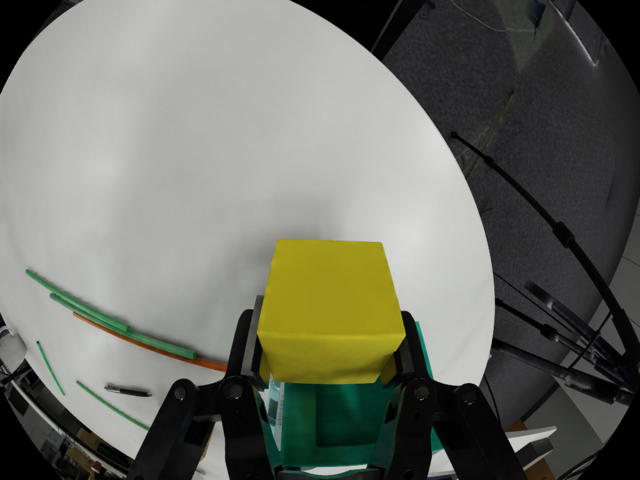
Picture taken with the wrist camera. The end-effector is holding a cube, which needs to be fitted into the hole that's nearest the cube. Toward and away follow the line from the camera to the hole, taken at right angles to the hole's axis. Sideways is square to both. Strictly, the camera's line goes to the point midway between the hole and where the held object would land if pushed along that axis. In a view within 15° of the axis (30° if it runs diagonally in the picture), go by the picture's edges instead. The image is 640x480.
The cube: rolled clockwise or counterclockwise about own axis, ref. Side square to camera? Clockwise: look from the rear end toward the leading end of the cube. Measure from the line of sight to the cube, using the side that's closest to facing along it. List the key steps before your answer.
Across its leading end, its midline runs from [279, 338] to [370, 340]
Square to the camera, that would run from [279, 335] to [370, 344]
So it's rolled about 5° counterclockwise
Answer: counterclockwise
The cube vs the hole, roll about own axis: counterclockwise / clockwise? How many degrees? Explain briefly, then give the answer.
Across its leading end, its midline runs from [279, 338] to [370, 340]
Matched to the hole, that would run from [278, 339] to [370, 340]
So it's rolled about 1° clockwise
Answer: clockwise, 1 degree
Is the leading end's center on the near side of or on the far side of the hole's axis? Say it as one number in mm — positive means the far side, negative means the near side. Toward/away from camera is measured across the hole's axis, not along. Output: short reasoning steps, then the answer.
Leading end at [324, 340], hole at [364, 398]
Gap along the axis ≈ 10.5 mm
Pushed straight in, it lands at [324, 349]
Its miss has a component of 35.1 px to the far side
Scale that way ≈ 1.67 px/mm
Offset = 35.1 / 1.67 = 21.0 mm
Answer: 21.0
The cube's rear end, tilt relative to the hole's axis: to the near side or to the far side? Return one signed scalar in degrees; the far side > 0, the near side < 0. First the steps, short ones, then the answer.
If it were straight, the cube would be seen about 27° from end-on
It's seen about 28° from end-on
Its rear end leans 28 - 27 = 1° to the far side, so its leading end points to the near side
Answer: 1
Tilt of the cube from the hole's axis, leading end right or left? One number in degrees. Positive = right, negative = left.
0
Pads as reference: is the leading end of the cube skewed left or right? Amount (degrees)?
0 degrees
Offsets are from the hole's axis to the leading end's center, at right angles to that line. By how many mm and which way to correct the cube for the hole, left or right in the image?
30.1 mm right
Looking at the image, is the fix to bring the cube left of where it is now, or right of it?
The fix is to bring it right.
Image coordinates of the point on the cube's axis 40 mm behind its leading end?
[329, 295]
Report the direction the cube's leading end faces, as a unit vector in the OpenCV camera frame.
[-0.03, 0.79, 0.62]
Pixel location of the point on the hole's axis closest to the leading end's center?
[368, 393]
